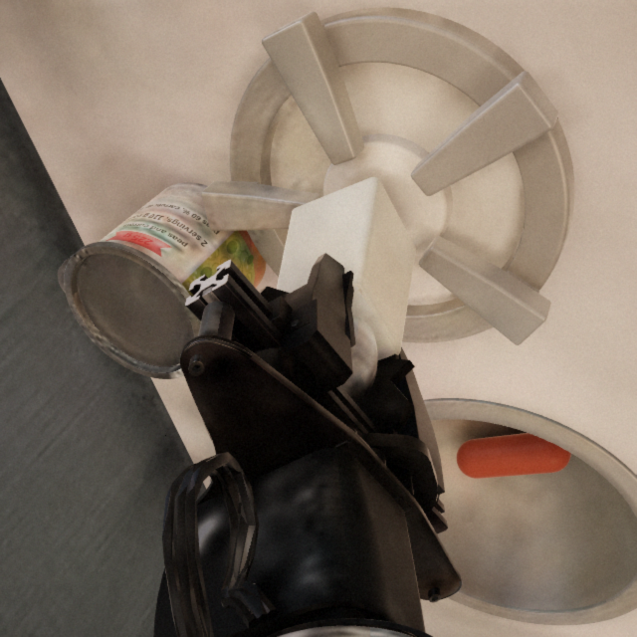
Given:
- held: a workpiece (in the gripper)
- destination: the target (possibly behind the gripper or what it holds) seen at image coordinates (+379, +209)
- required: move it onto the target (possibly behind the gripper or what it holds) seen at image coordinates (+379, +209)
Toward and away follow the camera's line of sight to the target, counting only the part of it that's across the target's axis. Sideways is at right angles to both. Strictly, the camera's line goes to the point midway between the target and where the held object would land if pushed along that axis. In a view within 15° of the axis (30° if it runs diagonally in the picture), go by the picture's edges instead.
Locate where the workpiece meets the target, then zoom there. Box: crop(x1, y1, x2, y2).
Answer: crop(250, 80, 490, 320)
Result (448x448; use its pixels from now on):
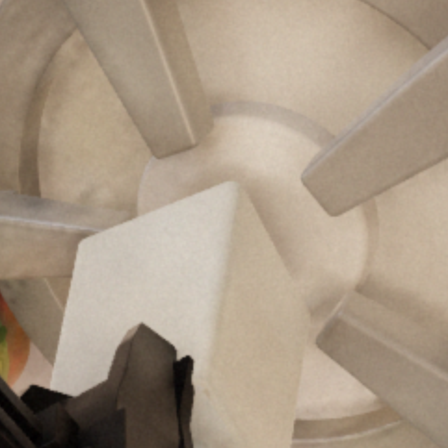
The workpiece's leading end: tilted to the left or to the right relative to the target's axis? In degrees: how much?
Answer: 15° left
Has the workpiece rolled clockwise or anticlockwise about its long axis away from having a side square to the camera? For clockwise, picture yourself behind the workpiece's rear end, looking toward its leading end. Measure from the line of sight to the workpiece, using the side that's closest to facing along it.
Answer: Anticlockwise
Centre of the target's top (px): (241, 240)
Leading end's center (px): (195, 281)
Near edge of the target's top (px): (289, 176)
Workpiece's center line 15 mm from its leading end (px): (187, 327)
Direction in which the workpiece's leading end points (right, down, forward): [0.14, -0.65, 0.75]
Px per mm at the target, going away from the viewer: 4.3
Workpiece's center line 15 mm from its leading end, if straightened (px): (164, 321)
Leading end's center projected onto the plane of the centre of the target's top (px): (229, 235)
